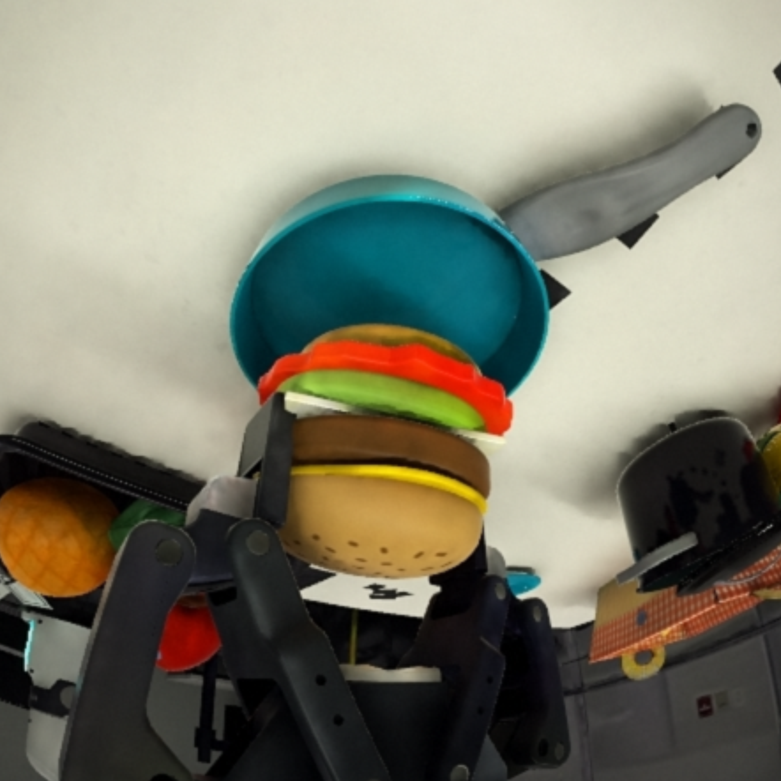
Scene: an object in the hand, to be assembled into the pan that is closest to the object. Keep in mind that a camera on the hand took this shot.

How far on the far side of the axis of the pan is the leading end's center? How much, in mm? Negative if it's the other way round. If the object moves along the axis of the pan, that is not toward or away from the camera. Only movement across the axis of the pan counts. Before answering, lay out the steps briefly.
Leading end at [390, 375], pan at [391, 345]
Gap along the axis ≈ 14.5 mm
Pushed straight in, it lands at [388, 345]
Its miss has a component of 0.3 px nearer to the camera
Scale that way ≈ 2.08 px/mm
Offset = 0.3 / 2.08 = 0.1 mm
Answer: -0.1
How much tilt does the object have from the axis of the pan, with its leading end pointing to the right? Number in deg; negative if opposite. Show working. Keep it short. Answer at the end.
Leading end at [390, 375]
50 mm back along its center line: [371, 525]
If it were straight, that would be at [398, 512]
The difference has a component of 29.3 px to the left
At about 3.6 px/mm, that's 29.3 / 3.6 = 8.1 mm
Its back end leans asin(8.1 / 50) = 9° that way, so its leading end points to the right
Answer: 9
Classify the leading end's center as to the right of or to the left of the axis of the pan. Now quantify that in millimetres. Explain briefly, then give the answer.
Leading end at [390, 375], pan at [391, 345]
Gap along the axis ≈ 14.5 mm
Pushed straight in, it lands at [388, 345]
Its miss has a component of 3.6 px to the left
Scale that way ≈ 2.83 px/mm
Offset = 3.6 / 2.83 = 1.3 mm
Answer: Left, 1.3 mm
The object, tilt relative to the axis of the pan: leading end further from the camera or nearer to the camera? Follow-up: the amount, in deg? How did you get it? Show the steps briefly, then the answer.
If it were straight, the object would be seen about 46° from end-on
It's seen about 60° from end-on
Its back end leans 60 - 46 = 14° further from the camera, so its leading end points nearer to the camera
Answer: Nearer, 14 deg
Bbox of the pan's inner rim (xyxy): [235, 201, 544, 437]
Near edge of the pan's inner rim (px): [380, 200]
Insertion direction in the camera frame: [-0.01, -0.78, 0.63]
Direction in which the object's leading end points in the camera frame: [0.13, -0.90, 0.42]
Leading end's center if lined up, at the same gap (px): [393, 375]
